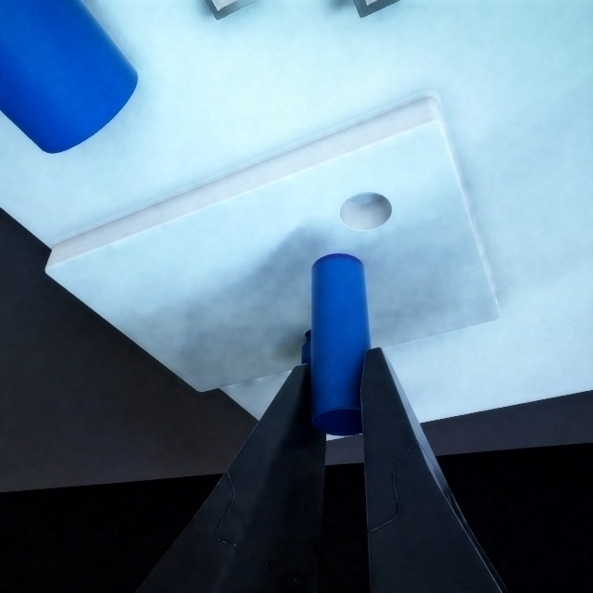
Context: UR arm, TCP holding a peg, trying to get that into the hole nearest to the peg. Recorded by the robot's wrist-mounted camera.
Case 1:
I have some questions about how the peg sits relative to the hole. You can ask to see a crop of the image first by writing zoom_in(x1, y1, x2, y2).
zoom_in(190, 160, 530, 500)
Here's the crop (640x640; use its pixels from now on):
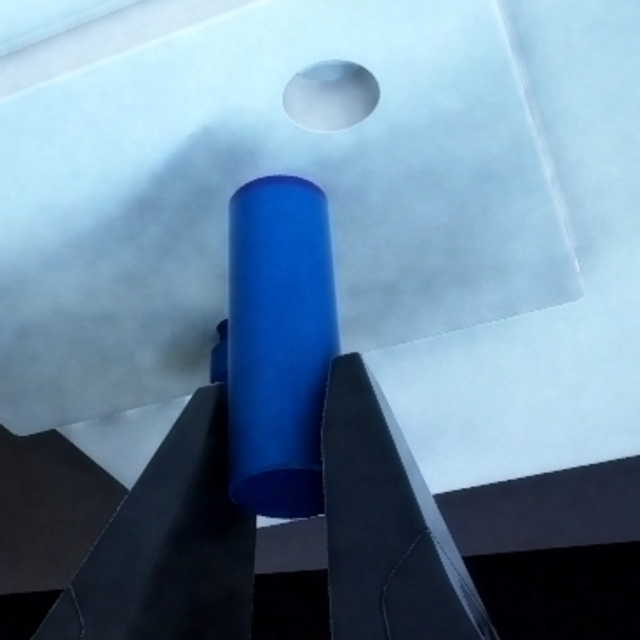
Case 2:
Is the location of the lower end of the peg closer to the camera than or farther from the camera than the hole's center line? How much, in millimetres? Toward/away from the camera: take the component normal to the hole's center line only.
Closer, 2.1 mm
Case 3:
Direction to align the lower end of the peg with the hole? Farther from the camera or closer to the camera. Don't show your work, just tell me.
Farther
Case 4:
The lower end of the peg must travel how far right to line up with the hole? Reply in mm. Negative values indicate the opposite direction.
10.3
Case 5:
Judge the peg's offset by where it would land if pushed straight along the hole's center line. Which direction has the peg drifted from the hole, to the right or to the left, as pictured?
It has drifted to the left.
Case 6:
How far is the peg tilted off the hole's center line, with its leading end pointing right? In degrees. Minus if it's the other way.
1
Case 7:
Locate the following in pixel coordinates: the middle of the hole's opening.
[330, 98]
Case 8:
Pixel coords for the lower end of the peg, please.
[278, 207]
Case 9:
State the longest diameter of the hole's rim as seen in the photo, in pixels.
96 px
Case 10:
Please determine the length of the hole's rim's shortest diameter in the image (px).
70 px
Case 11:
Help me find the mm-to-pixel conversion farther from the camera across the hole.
4.2
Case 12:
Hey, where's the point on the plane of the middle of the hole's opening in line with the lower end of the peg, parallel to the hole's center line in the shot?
[271, 95]
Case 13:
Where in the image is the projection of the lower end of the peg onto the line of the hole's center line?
[343, 209]
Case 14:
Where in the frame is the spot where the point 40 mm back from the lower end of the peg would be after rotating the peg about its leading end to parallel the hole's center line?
[292, 431]
